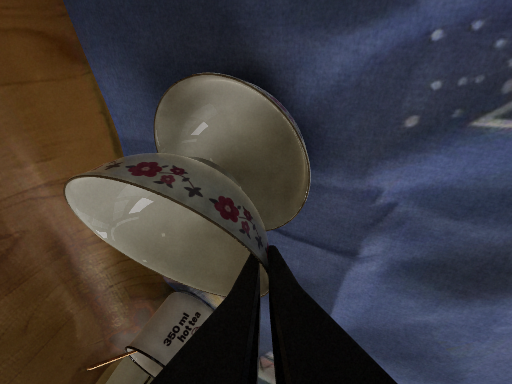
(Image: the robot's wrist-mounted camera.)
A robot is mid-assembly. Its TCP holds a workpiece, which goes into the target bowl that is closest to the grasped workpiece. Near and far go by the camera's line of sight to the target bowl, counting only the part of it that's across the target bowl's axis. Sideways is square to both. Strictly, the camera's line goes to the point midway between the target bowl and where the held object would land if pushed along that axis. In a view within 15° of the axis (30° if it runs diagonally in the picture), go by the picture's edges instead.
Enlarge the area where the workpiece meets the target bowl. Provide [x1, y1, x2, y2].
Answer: [80, 0, 360, 280]
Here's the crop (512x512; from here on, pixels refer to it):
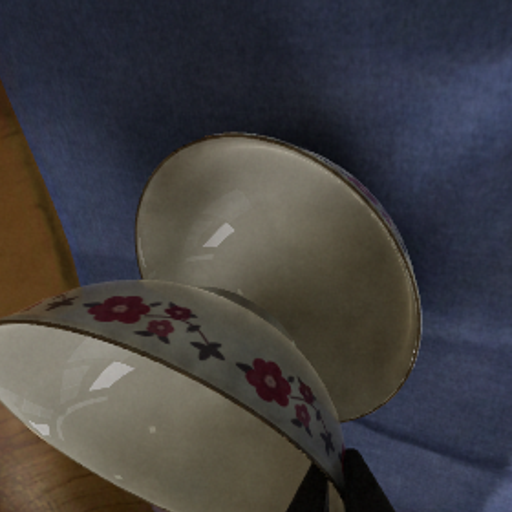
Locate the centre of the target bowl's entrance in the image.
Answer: (264, 303)
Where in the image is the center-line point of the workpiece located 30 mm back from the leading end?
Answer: (179, 429)
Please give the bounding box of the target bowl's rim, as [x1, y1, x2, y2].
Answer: [140, 142, 414, 420]
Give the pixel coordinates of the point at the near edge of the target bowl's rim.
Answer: (363, 205)
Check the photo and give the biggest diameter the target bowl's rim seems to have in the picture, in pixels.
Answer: 318 px
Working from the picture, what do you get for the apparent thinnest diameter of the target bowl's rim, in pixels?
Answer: 229 px
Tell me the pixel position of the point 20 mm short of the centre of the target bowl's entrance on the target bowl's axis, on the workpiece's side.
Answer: (225, 341)
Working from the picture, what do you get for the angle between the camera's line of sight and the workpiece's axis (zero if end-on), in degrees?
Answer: 58.2°
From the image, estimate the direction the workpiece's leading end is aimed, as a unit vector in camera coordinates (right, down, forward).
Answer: [0.33, -0.75, 0.57]
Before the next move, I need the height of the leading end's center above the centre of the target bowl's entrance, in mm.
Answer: 13 mm
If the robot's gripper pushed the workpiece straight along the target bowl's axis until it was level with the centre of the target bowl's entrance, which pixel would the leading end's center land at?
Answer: (257, 314)
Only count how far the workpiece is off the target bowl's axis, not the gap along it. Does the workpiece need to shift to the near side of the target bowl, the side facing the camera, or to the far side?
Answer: near
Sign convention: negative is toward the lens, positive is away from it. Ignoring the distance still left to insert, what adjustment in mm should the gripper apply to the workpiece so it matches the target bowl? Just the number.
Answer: -5
